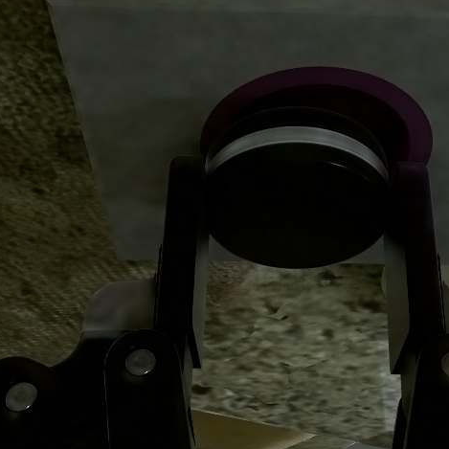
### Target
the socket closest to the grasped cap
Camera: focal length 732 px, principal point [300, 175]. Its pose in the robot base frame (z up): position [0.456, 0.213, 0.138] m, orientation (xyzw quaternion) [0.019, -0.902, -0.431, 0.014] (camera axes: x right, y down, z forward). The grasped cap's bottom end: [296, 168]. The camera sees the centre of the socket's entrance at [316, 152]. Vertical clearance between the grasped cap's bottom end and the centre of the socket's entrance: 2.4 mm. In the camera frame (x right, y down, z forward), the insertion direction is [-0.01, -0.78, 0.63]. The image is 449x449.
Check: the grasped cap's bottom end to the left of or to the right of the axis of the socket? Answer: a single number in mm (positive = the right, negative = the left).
-4

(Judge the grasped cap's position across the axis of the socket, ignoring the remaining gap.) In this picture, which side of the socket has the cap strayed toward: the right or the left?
It has strayed toward the left.

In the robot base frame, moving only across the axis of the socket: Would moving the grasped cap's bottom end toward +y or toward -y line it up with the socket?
-y

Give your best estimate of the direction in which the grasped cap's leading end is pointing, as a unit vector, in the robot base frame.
[-0.01, 0.01, -1.00]

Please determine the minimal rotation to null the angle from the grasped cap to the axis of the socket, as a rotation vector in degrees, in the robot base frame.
[0, -1, 0]

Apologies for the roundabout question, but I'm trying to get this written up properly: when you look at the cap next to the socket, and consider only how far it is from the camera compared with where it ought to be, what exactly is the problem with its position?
It's too far from the camera

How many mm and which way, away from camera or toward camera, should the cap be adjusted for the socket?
3 mm toward the camera.

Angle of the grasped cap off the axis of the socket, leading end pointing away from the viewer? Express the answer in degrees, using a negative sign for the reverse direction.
+1

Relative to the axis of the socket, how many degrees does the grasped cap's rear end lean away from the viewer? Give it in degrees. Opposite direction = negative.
-1
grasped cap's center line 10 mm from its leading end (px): [296, 204]
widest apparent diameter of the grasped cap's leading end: 181 px
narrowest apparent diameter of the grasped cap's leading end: 116 px
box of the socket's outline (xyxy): [222, 84, 410, 207]
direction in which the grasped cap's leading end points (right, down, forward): [0.00, -0.77, 0.64]
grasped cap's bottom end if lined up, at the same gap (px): [316, 160]
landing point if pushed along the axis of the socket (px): [296, 160]
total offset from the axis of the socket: 5 mm
